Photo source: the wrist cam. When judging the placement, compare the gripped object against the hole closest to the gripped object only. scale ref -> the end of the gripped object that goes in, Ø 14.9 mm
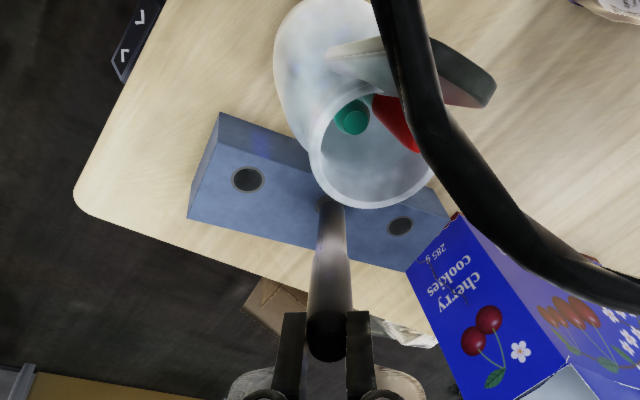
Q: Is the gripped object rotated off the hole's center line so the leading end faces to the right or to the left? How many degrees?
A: right, 6 deg

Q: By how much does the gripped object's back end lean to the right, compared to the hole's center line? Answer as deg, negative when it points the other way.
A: -6

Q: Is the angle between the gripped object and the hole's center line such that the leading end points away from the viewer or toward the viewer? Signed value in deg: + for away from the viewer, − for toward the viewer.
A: 22

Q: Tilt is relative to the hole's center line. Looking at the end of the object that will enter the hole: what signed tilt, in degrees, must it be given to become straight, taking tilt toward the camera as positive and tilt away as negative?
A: 22°

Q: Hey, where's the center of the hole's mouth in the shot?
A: [330, 205]

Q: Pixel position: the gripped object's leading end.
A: [332, 211]

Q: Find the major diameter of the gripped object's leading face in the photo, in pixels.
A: 25 px

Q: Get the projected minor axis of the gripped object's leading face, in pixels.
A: 23 px

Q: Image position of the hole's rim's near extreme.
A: [328, 195]

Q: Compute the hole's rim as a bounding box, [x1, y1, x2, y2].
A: [317, 195, 343, 215]

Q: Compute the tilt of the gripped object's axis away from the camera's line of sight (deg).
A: 21 deg

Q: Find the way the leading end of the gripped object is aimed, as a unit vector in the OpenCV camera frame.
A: [0.04, -0.34, 0.94]

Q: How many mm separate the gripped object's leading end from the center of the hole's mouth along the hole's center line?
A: 5 mm

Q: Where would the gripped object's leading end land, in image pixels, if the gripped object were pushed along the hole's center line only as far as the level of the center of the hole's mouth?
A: [330, 205]

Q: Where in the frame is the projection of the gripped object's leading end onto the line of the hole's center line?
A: [332, 211]

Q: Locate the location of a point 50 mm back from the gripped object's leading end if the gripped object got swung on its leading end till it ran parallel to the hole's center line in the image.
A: [349, 276]
